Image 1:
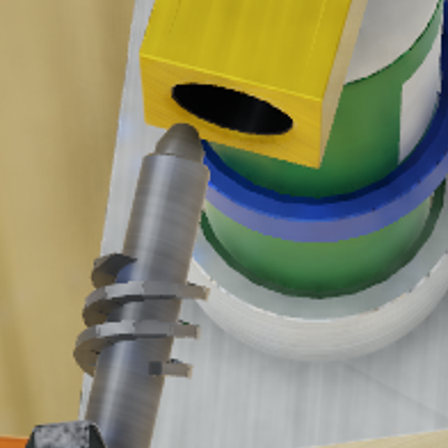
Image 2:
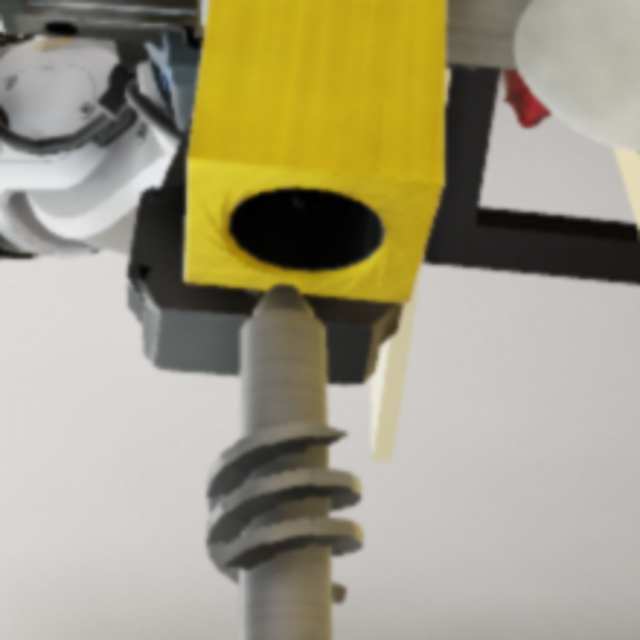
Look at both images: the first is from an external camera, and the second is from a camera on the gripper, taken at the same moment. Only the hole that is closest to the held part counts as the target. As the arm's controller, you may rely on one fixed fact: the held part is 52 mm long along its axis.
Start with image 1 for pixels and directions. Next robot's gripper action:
Tilt the held part's rear end 4° left and 3° closer to the camera, pivoting on its leading end. Shift the held part 4.0 mm right. Then slide it straight in.
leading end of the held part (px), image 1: (185, 125)
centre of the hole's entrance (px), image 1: (231, 112)
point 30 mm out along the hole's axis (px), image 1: (147, 387)
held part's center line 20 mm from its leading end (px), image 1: (143, 314)
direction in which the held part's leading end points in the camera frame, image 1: [0.21, -0.95, 0.25]
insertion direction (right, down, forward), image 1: [0.27, -0.91, 0.30]
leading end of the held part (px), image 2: (283, 289)
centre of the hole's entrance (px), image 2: (304, 235)
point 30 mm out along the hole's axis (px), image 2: (283, 581)
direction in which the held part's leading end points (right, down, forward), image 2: [-0.01, -0.87, 0.49]
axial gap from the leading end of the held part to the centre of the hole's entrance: 3.1 mm
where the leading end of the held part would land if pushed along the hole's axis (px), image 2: (285, 258)
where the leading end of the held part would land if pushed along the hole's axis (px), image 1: (193, 98)

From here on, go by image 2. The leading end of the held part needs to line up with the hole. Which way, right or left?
right

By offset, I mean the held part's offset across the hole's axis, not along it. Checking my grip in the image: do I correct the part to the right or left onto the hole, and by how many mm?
Right, 1.5 mm
